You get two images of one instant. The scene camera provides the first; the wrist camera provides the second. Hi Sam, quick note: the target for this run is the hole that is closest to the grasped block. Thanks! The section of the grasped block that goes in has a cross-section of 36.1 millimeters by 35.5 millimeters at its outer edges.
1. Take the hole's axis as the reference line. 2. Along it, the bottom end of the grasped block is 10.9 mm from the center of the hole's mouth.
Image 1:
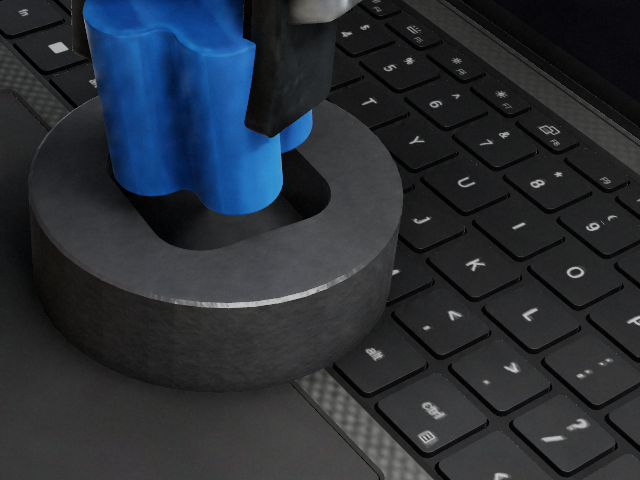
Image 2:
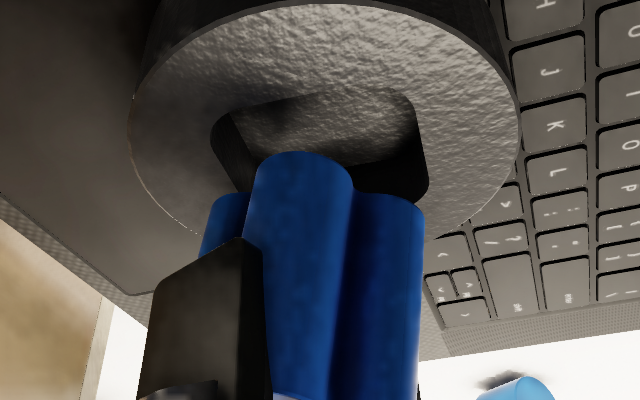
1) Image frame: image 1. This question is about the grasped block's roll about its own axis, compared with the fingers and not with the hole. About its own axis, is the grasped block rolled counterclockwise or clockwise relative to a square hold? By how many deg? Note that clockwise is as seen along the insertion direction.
14.2° counterclockwise
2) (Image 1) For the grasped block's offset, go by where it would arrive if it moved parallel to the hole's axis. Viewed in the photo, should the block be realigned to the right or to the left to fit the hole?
Right
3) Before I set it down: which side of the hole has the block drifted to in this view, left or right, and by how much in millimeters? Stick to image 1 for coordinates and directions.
Left, 1.1 millimeters
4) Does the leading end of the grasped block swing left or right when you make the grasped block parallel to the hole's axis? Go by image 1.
left
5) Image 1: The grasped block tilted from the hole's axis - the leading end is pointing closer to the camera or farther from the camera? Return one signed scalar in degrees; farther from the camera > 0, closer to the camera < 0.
+6.1
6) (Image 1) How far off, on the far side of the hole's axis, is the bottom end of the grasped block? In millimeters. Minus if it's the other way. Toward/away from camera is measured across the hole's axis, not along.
-3.4
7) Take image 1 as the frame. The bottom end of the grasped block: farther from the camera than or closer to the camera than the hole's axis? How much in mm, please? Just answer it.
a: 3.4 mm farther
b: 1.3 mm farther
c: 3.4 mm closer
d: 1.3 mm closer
c
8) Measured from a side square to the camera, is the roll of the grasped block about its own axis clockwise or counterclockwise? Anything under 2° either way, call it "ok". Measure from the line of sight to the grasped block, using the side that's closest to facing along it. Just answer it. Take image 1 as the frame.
clockwise
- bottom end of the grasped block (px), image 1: (214, 146)
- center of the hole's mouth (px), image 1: (218, 177)
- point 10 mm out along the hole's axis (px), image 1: (219, 139)
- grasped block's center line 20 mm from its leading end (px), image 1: (206, 71)
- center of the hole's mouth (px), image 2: (324, 165)
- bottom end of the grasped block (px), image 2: (315, 216)
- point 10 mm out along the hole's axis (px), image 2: (325, 204)
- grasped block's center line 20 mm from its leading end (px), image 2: (301, 309)
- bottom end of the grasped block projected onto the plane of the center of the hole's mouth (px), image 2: (314, 174)
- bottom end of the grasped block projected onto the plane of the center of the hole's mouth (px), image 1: (212, 187)
